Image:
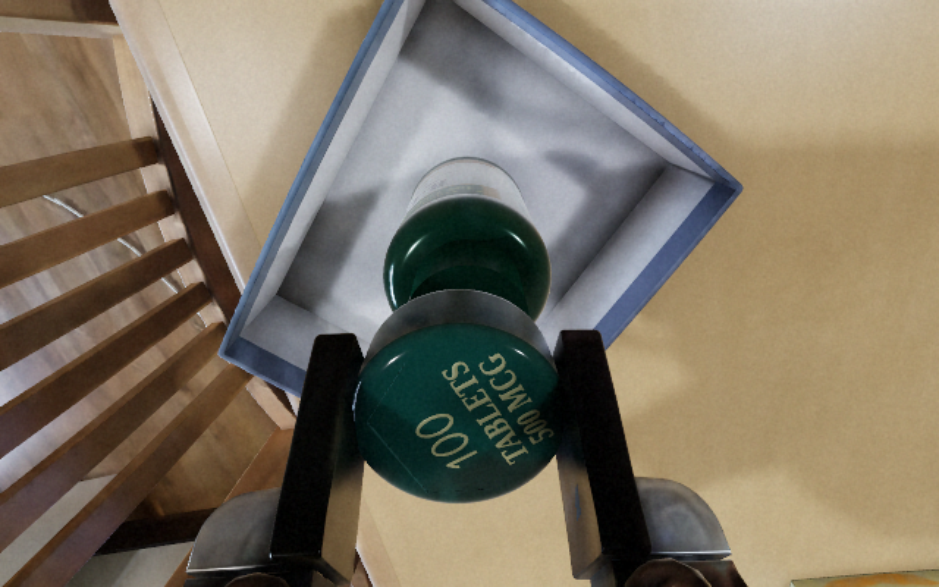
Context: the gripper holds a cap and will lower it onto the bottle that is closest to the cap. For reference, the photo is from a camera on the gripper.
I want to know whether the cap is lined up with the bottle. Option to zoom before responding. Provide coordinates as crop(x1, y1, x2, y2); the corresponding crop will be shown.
crop(300, 220, 560, 480)
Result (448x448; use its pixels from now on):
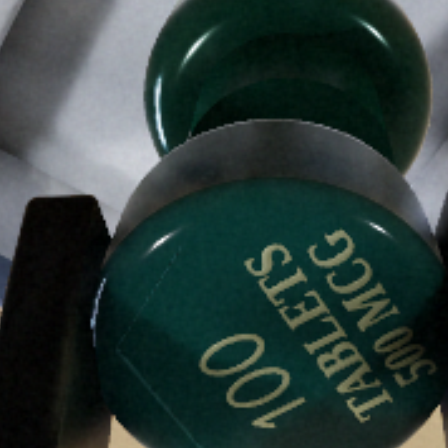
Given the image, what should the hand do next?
Move the cap 1.8 mm right and 1.9 mm closer to the camera. Then slide it straight on.
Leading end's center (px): (274, 263)
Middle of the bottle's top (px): (288, 177)
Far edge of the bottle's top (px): (287, 267)
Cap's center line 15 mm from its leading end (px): (273, 340)
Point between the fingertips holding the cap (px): (273, 232)
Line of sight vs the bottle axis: 28 degrees
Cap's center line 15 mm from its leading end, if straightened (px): (272, 343)
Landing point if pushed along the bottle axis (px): (275, 188)
